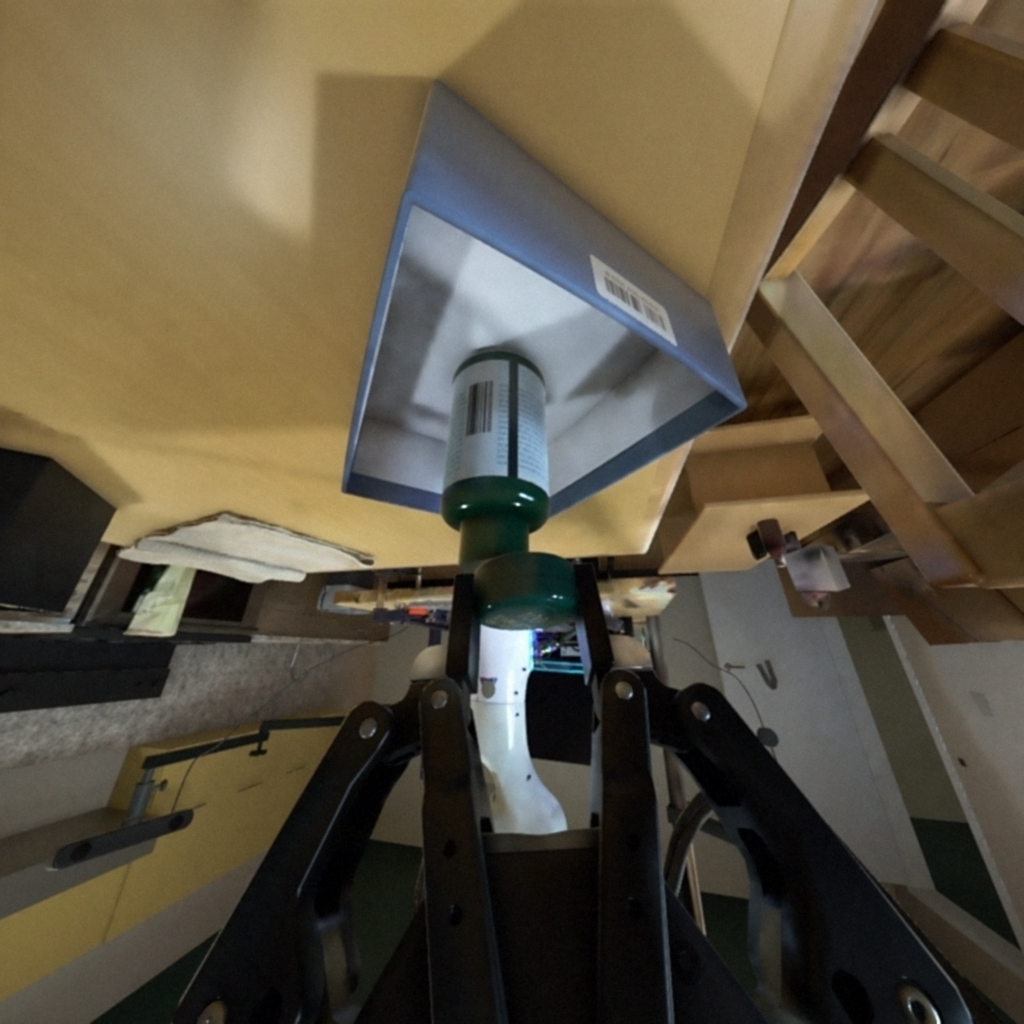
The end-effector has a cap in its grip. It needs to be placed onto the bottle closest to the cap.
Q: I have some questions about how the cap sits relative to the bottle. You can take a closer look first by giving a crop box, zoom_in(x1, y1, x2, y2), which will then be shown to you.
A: zoom_in(390, 420, 660, 690)
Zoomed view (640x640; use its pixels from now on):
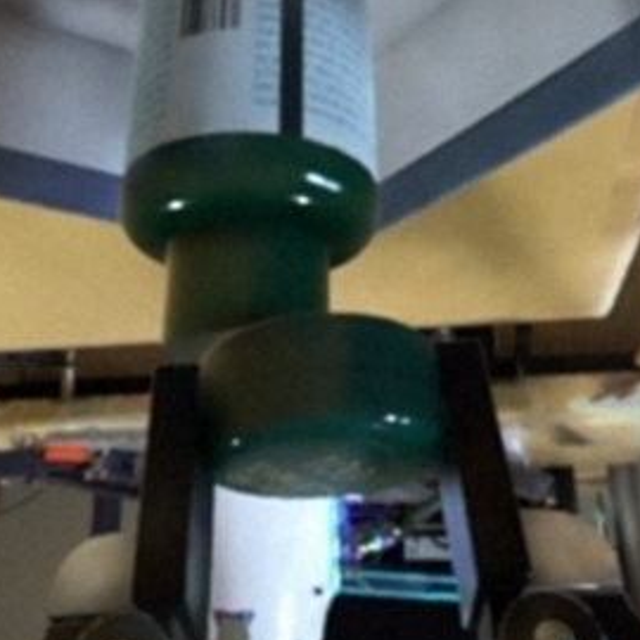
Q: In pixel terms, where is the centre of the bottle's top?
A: (245, 352)
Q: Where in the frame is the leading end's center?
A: (317, 363)
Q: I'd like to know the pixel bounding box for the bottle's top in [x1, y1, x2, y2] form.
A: [160, 330, 331, 370]
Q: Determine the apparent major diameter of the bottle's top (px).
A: 171 px
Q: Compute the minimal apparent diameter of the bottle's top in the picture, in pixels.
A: 40 px
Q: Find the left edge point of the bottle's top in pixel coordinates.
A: (160, 351)
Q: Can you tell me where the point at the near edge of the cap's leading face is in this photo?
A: (321, 309)
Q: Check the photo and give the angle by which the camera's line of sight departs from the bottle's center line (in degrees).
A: 76.6 deg
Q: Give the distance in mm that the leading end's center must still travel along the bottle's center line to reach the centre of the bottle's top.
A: 4.0 mm
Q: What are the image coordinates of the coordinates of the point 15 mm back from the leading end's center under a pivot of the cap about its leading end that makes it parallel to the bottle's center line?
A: (317, 455)
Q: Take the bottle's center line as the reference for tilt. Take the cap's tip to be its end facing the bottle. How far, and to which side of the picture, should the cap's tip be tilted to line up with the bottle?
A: 3.4° to the right
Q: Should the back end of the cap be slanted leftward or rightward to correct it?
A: It should be slanted leftward.
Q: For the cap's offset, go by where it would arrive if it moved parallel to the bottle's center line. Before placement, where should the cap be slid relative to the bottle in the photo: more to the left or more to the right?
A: It should be slid more to the left.
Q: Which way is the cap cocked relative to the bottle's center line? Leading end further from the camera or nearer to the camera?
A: further
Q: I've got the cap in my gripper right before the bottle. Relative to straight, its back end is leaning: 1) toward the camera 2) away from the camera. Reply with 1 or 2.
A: 1
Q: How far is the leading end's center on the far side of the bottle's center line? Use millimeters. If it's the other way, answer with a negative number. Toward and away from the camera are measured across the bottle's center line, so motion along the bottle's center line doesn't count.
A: -9.9
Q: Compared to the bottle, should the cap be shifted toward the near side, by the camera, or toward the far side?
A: Toward the far side, 9.9 mm.
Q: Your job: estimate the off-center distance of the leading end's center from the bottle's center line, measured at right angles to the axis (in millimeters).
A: 15.9 mm
